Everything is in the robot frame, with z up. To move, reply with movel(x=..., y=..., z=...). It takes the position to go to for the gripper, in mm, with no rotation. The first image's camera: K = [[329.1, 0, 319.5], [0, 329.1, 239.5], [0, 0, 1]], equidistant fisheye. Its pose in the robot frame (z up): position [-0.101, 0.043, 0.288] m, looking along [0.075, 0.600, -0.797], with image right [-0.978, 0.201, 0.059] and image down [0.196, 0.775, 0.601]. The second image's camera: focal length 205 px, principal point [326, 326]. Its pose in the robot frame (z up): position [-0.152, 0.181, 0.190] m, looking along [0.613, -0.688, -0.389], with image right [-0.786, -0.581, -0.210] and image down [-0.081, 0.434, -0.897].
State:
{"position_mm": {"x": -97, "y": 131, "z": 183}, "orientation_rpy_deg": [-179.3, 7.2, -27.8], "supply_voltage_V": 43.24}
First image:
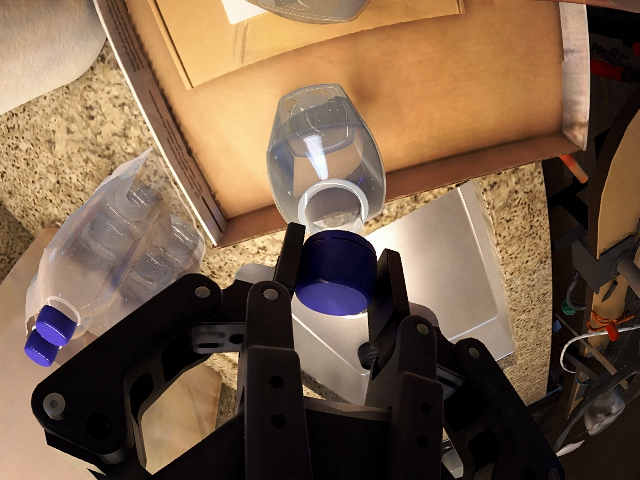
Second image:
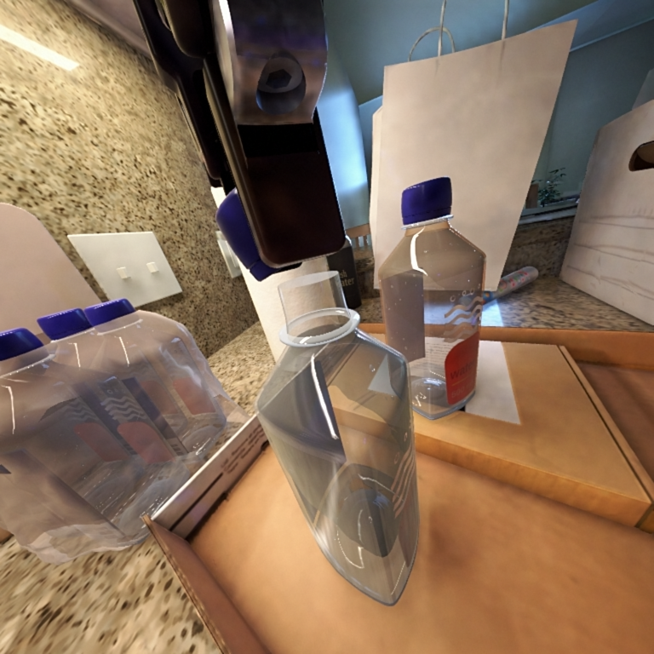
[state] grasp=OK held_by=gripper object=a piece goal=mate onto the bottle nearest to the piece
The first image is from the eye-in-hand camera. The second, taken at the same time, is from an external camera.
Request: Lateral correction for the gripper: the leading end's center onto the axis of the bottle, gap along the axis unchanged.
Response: movel(x=-97, y=128, z=183)
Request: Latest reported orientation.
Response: [-179.3, 7.2, -27.8]
